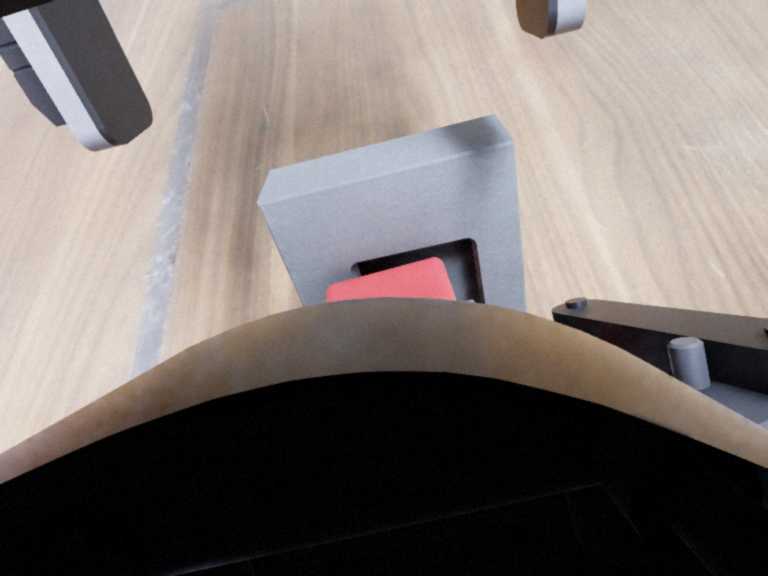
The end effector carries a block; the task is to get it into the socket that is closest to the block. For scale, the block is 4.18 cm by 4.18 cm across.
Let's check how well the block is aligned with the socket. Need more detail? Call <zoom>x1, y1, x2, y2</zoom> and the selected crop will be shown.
<zoom>220, 70, 600, 450</zoom>
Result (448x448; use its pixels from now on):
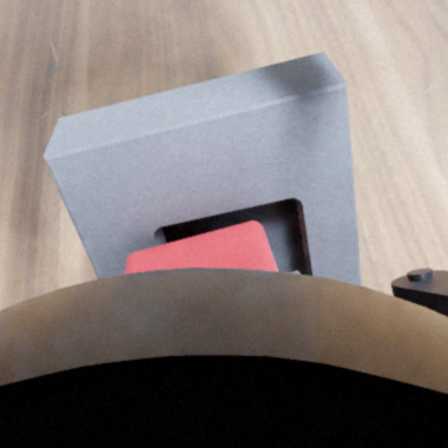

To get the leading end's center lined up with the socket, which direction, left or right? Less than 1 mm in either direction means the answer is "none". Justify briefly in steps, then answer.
Leading end at [207, 285], socket at [239, 271]
Gap along the axis ≈ 2.7 mm
Pushed straight in, it lands at [207, 280]
Its miss has a component of 32.8 px left
Scale that way ≈ 3.14 px/mm
Offset = 32.8 / 3.14 = 10.4 mm
Final answer: right

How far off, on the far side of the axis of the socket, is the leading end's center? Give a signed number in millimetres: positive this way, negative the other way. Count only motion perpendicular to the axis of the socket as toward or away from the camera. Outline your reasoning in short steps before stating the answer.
Leading end at [207, 285], socket at [239, 271]
Gap along the axis ≈ 2.7 mm
Pushed straight in, it lands at [207, 280]
Its miss has a component of 5.1 px away from the camera
Scale that way ≈ 2.44 px/mm
Offset = 5.1 / 2.44 = 2.1 mm
Final answer: +2.1

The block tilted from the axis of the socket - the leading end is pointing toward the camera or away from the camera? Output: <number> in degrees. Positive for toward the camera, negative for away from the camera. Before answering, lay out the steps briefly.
If it were straight, the block would be seen about 40° from end-on
It's seen about 39° from end-on
Its back end leans 40 - 39 = 1° toward the camera, so its leading end points away from the camera
Final answer: -1

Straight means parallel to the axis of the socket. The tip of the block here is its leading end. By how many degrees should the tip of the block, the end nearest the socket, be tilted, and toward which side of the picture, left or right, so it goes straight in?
3° to the right

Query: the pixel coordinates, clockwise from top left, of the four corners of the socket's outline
[150, 229], [301, 195], [317, 308], [187, 334]

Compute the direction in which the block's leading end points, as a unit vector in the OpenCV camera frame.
[-0.08, -0.57, 0.81]
